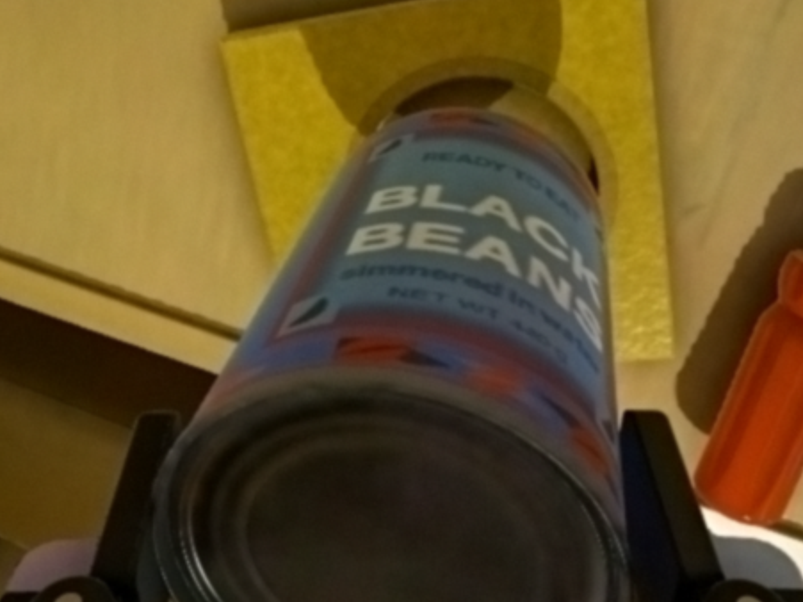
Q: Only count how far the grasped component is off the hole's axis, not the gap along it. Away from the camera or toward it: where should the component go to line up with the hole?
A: Away from it

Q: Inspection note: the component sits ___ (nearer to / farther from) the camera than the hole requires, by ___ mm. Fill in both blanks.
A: Nearer to, 4 mm

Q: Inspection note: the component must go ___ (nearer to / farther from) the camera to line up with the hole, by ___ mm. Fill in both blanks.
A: Farther from, 4 mm

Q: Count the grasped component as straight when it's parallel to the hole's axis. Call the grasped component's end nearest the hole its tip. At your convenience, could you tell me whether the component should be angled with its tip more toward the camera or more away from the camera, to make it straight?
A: Away

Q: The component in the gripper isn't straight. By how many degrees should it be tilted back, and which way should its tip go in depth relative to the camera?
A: 5°, tip away from the camera

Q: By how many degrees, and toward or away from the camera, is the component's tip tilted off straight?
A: 5 degrees, toward the camera.

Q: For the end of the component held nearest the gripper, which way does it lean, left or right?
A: right

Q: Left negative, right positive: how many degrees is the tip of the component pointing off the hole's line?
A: -2°

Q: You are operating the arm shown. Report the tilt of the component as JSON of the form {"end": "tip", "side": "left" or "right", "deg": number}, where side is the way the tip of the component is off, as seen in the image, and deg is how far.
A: {"end": "tip", "side": "left", "deg": 2}
